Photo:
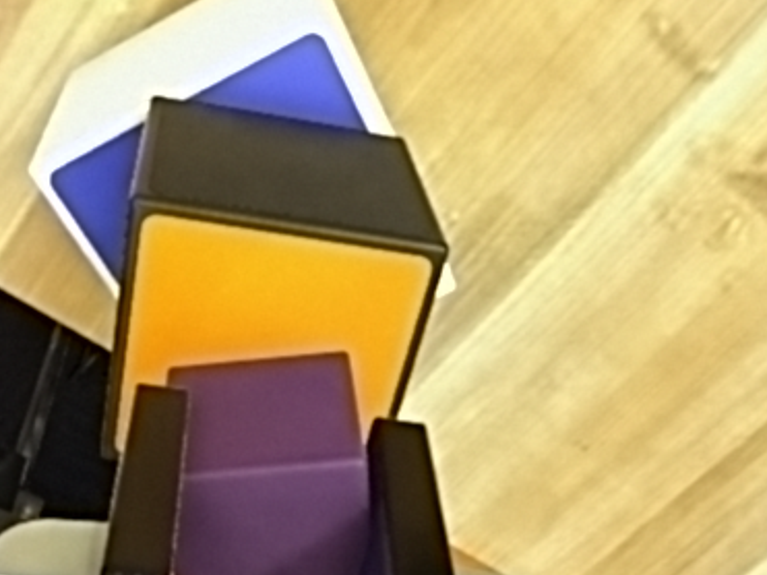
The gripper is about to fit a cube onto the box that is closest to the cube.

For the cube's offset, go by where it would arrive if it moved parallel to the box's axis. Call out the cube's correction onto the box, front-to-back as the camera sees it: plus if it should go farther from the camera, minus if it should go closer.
+10.6 mm

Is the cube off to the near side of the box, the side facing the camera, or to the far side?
near

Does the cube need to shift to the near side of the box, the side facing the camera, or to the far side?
far

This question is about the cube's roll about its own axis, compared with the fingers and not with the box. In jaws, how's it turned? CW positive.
-15.8°

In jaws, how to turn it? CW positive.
+15.8°

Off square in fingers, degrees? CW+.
-15.8°

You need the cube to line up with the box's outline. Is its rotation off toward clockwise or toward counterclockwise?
It's off toward counterclockwise.

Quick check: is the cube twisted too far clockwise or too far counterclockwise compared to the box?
counterclockwise
